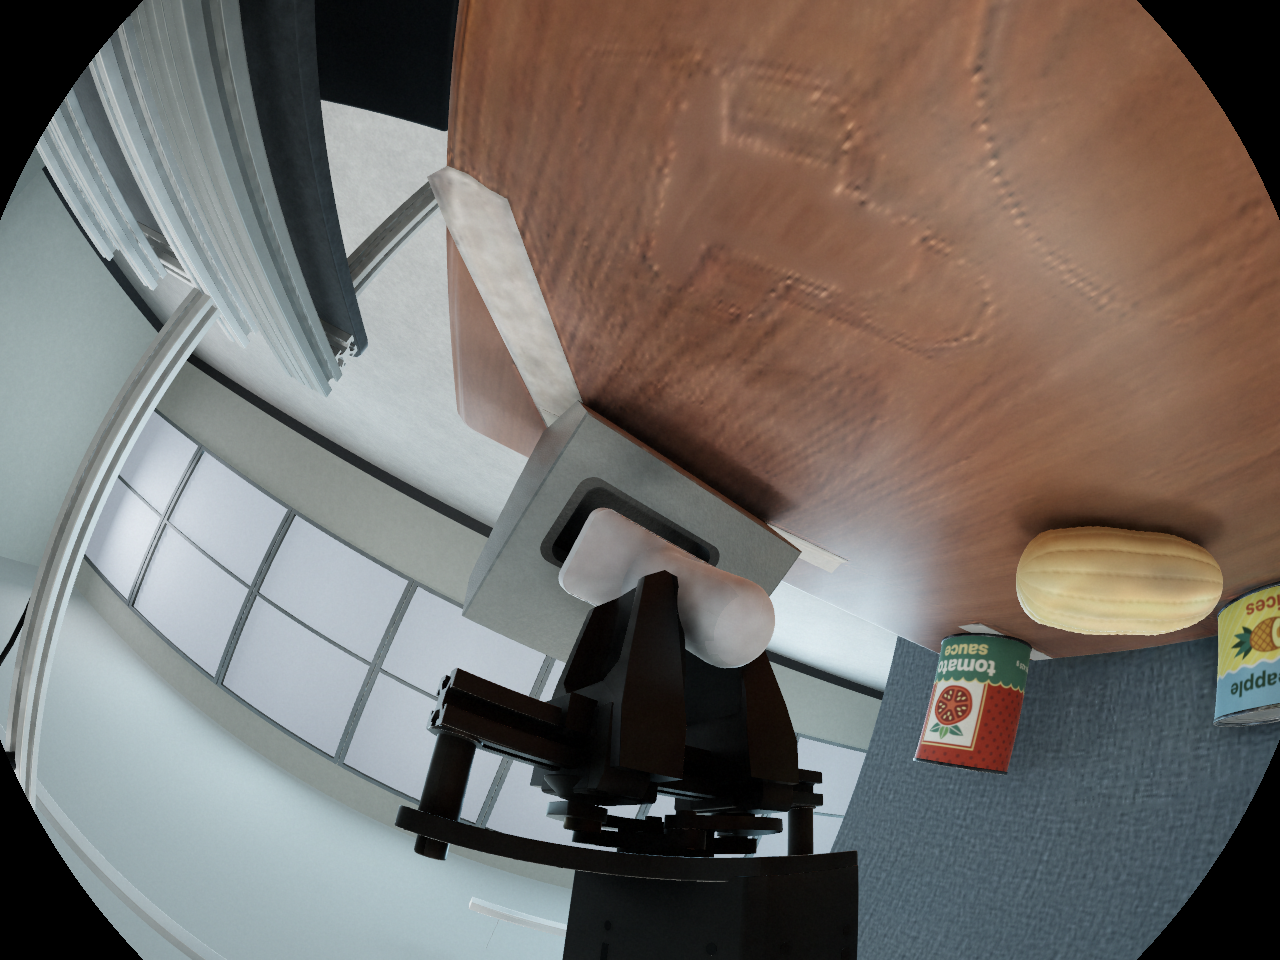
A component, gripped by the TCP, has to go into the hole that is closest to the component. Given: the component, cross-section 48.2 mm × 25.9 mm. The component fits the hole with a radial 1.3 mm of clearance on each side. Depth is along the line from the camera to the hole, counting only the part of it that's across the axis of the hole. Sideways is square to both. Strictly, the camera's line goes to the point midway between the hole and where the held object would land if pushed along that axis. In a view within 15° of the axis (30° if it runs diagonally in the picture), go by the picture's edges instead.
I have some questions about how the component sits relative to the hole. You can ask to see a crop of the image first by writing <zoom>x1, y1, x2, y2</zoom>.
<zoom>380, 370, 810, 800</zoom>
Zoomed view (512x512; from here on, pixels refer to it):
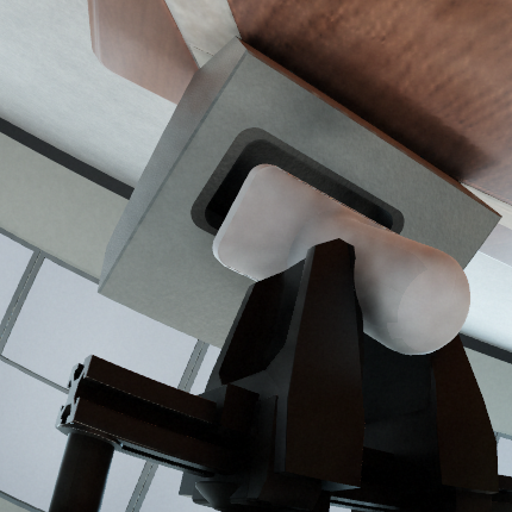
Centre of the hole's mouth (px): (302, 219)
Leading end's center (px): (312, 247)
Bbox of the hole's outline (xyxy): [198, 132, 398, 292]
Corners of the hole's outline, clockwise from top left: (254, 132), (398, 217), (344, 292), (198, 219)
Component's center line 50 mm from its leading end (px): (430, 306)
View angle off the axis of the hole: 27.7 degrees
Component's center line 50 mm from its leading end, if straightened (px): (378, 375)
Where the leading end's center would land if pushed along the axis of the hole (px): (296, 216)
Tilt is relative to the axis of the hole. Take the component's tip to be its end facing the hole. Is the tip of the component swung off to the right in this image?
No.
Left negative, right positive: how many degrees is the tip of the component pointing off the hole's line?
-15.5°
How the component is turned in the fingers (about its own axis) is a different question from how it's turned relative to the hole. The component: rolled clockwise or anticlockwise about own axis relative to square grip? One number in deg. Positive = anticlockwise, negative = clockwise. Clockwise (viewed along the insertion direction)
+0.5
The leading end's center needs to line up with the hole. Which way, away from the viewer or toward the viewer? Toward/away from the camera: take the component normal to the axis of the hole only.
Away
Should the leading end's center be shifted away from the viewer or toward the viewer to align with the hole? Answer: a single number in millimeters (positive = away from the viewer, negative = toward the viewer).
+1.6
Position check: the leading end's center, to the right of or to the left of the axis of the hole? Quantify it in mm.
Left, 1.1 mm
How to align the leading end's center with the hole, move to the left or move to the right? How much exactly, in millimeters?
Right, 1.1 mm
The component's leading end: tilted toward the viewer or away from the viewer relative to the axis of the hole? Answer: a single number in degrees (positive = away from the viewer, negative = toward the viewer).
+7.8
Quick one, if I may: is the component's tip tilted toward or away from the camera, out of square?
Away
